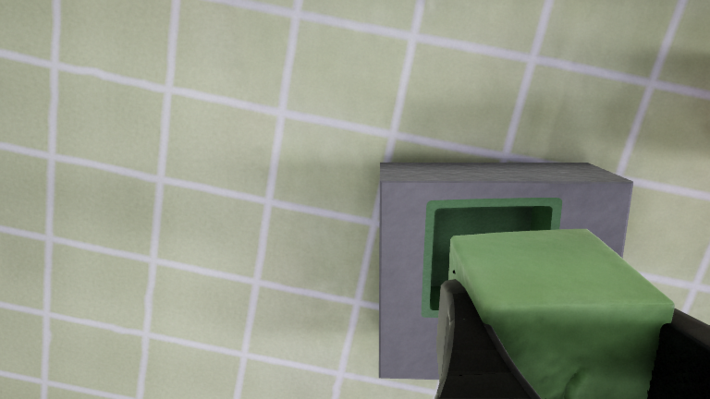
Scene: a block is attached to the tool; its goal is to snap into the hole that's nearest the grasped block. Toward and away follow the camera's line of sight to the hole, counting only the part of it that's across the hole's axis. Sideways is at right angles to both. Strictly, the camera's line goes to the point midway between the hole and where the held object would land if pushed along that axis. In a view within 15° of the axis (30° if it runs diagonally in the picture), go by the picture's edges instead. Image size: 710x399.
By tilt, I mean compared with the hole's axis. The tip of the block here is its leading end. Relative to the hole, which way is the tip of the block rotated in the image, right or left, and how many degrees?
Left, 2 degrees

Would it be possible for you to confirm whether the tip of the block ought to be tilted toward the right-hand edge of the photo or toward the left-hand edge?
It ought to be tilted toward the right-hand edge.

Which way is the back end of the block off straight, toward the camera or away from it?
Away from the camera, by 4°.

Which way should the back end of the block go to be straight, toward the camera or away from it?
Toward the camera, by 4°.

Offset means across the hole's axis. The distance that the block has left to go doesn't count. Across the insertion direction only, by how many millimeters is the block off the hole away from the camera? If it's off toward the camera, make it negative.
-8.6 mm

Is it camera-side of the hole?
Yes.
